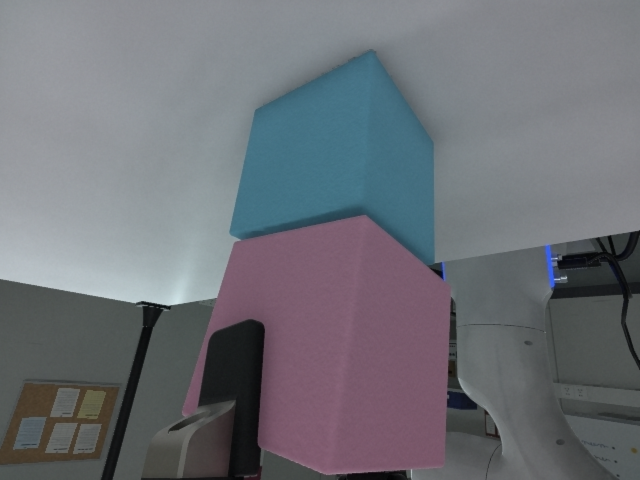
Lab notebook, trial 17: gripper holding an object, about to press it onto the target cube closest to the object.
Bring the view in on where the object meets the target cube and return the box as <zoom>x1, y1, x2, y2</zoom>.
<zoom>130, 90, 500, 460</zoom>
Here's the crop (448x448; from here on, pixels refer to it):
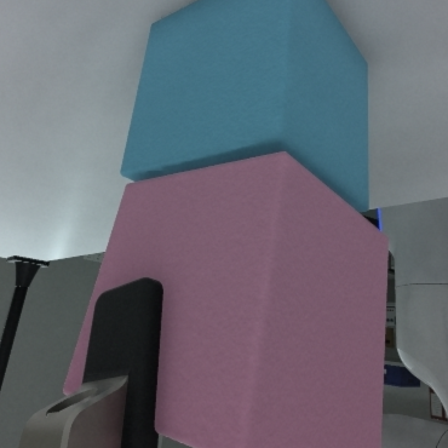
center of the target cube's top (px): [247, 194]
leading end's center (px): [257, 209]
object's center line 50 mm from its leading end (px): [228, 381]
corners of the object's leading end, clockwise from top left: [124, 182], [285, 148], [390, 236], [242, 242]
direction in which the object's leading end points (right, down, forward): [0.18, -0.90, 0.39]
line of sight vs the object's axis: 70.3°
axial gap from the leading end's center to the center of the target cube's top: 5.7 mm
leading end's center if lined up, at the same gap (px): [246, 211]
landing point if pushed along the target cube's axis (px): [259, 192]

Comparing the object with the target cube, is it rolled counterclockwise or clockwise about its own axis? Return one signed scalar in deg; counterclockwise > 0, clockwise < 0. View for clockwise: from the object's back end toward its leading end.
3.7

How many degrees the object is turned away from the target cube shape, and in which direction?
3.7° counterclockwise

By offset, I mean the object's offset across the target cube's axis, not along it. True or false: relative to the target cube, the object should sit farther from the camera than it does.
True

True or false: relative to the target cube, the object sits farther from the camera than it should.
False

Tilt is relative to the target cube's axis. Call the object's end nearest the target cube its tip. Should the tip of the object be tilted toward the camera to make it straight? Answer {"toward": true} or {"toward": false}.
{"toward": true}

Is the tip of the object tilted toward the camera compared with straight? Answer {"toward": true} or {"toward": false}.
{"toward": false}

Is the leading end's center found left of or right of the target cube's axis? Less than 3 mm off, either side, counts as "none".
right
